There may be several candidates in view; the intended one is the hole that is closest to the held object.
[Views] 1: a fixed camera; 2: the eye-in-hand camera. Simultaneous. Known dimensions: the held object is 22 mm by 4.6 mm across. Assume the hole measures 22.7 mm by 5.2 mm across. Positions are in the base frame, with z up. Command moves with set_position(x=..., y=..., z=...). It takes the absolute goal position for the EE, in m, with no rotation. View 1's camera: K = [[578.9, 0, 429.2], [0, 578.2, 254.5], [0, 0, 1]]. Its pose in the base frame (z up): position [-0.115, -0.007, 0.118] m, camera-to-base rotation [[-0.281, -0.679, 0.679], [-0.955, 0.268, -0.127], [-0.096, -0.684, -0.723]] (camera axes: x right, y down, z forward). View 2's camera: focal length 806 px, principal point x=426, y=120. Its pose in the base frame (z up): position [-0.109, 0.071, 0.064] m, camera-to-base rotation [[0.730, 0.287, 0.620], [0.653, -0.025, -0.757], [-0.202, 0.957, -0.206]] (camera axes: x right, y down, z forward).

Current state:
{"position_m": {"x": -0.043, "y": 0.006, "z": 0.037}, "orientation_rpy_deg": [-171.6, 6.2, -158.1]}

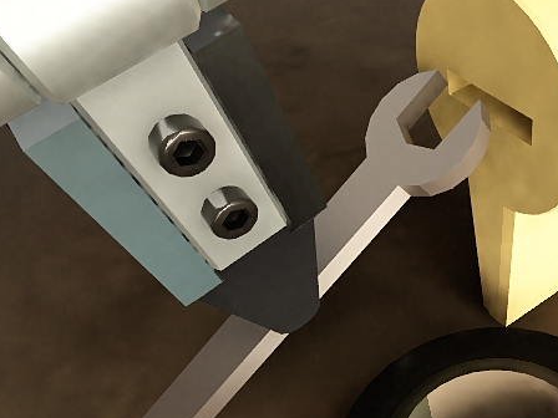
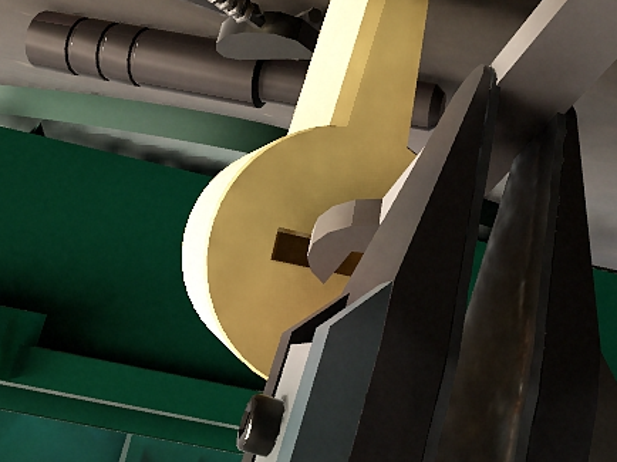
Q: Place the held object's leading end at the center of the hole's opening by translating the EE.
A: set_position(x=-0.044, y=0.002, z=0.034)
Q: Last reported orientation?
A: [-171.6, 6.2, -158.1]
